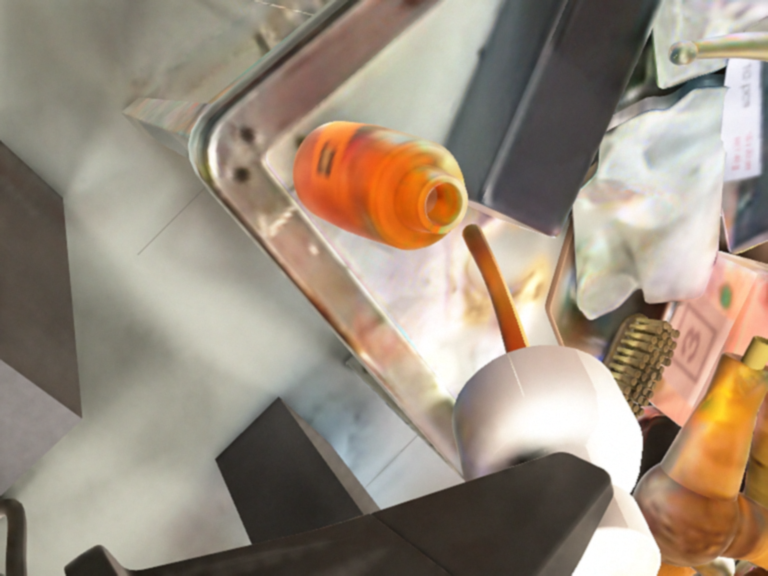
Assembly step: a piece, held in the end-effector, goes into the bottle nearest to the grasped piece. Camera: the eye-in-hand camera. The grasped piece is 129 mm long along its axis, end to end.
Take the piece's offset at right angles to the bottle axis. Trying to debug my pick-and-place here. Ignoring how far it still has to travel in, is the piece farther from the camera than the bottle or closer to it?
Farther
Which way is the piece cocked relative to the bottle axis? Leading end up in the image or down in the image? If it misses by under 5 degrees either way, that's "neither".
up
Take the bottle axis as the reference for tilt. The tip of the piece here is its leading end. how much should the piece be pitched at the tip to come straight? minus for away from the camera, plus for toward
+17°
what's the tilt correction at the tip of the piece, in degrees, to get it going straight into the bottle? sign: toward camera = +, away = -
+17°
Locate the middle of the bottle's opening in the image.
(443, 204)
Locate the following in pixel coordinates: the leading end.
(471, 232)
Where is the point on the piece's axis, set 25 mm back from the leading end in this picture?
(485, 267)
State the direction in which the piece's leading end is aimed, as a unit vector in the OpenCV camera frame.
[-0.05, -0.50, 0.86]
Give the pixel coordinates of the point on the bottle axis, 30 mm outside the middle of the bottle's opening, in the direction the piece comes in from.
(493, 220)
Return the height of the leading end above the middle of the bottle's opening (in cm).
1.17
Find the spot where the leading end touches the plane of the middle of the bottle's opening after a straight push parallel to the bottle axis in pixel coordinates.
(453, 225)
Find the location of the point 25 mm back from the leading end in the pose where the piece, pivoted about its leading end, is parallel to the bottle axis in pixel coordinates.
(516, 248)
